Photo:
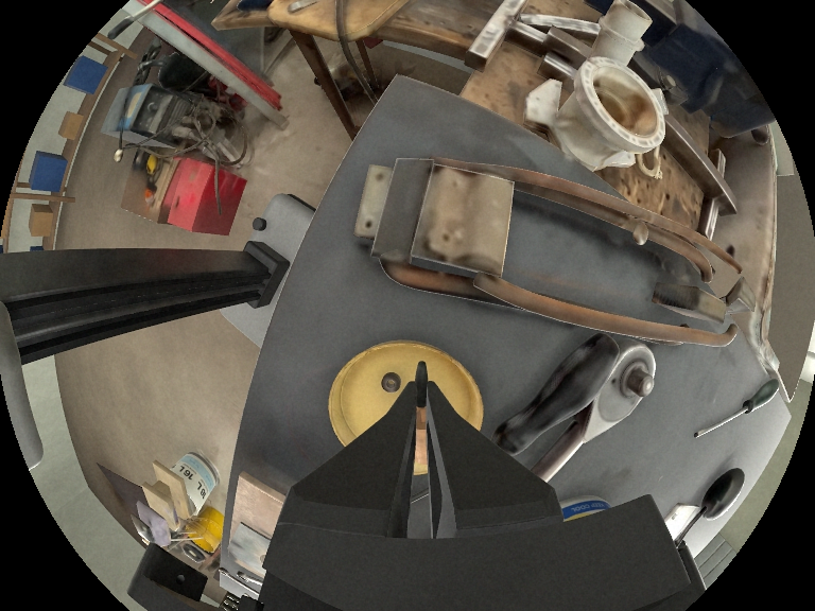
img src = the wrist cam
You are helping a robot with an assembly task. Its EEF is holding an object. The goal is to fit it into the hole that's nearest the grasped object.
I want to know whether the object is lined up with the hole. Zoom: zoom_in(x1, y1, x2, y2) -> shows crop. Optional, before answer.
zoom_in(360, 330, 490, 460)
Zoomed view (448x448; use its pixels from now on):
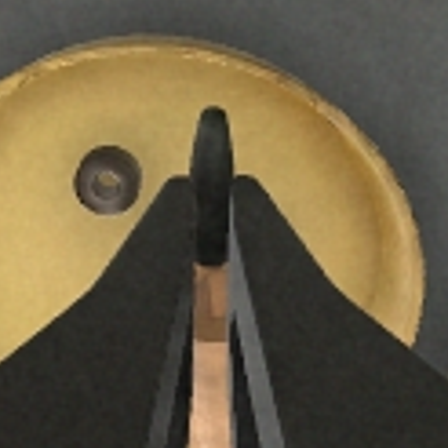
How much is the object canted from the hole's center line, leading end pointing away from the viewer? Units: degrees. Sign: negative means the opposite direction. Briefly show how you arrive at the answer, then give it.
If it were straight, the object would be seen about 49° from end-on
It's seen about 40° from end-on
Its rear end leans 49 - 40 = 9° toward the viewer, so its leading end points away from the viewer
Answer: 9
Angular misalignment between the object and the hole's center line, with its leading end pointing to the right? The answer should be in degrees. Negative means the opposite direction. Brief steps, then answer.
Leading end at [211, 255]
20 mm back along its center line: [212, 138]
If it were straight, that would be at [194, 123]
The difference has a component of 15.2 px to the right
At about 9.01 px/mm, that's 15.2 / 9.01 = 1.7 mm
Its rear end leans asin(1.7 / 20) = 5° that way, so its leading end points to the left
Answer: -5
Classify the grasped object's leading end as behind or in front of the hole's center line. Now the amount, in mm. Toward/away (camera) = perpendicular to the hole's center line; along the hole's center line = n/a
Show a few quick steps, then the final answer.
Leading end at [211, 255], hole at [221, 294]
Gap along the axis ≈ 9.9 mm
Pushed straight in, it lands at [217, 311]
Its miss has a component of 16.4 px toward the viewer
Scale that way ≈ 5.22 px/mm
Offset = 16.4 / 5.22 = 3.1 mm
Answer: 3.1 mm in front
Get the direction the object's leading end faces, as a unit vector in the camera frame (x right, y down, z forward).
[0.03, 0.87, 0.50]
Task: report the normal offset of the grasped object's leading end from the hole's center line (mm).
3.2
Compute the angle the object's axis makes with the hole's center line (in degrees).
10
